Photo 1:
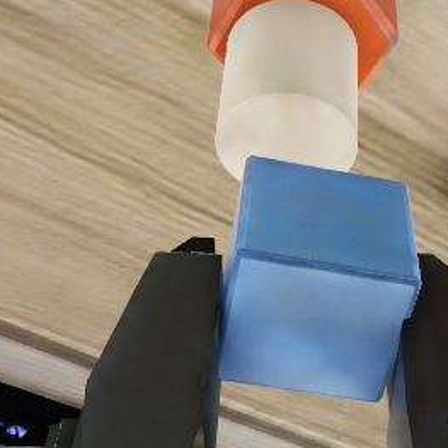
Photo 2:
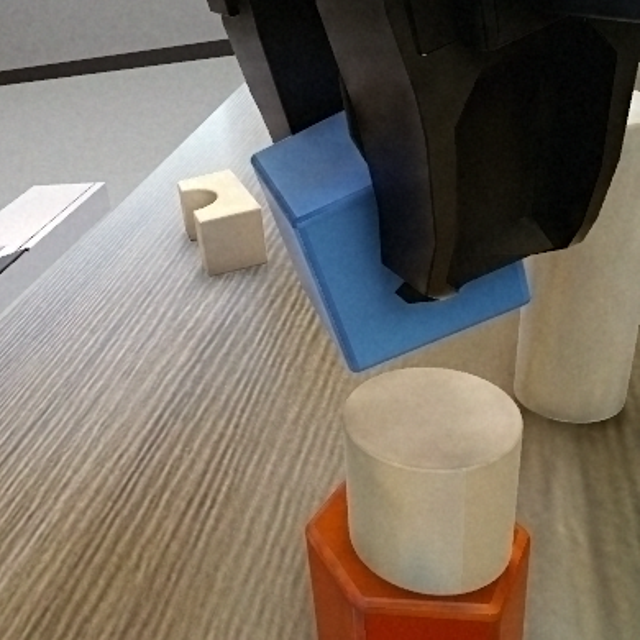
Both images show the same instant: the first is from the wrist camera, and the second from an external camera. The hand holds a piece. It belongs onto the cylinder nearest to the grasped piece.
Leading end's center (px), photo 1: (313, 228)
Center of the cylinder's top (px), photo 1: (286, 148)
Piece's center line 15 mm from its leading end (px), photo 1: (312, 279)
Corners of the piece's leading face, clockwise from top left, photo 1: (246, 151), (409, 180), (372, 297), (223, 273)
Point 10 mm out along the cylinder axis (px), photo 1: (284, 185)
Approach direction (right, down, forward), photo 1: [0.01, -0.77, 0.64]
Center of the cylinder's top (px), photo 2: (428, 412)
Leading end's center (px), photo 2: (403, 294)
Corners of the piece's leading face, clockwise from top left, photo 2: (301, 286), (446, 223), (536, 304), (353, 378)
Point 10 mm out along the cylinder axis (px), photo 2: (427, 365)
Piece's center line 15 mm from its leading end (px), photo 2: (379, 220)
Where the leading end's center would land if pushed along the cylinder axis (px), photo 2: (406, 396)
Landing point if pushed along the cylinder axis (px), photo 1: (314, 146)

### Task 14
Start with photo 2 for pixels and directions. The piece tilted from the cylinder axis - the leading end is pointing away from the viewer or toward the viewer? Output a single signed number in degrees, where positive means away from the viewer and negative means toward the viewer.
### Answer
8

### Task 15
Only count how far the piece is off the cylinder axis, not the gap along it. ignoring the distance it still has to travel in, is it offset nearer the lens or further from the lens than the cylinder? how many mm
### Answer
further from the lens, 4.5 mm

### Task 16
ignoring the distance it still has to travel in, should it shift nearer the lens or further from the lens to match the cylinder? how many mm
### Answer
nearer the lens, 4.5 mm

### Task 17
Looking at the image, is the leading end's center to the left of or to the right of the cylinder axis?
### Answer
Left

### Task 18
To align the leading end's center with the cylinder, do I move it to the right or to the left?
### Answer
Right

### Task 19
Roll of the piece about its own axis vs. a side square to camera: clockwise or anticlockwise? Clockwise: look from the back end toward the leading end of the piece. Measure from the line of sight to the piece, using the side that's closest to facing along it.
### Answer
Anticlockwise

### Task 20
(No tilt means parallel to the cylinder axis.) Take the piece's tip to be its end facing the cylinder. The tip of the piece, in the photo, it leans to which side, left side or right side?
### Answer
right

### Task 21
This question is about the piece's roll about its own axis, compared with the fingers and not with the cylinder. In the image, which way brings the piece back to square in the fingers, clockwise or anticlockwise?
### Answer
anticlockwise

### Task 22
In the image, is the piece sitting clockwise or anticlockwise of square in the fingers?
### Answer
clockwise
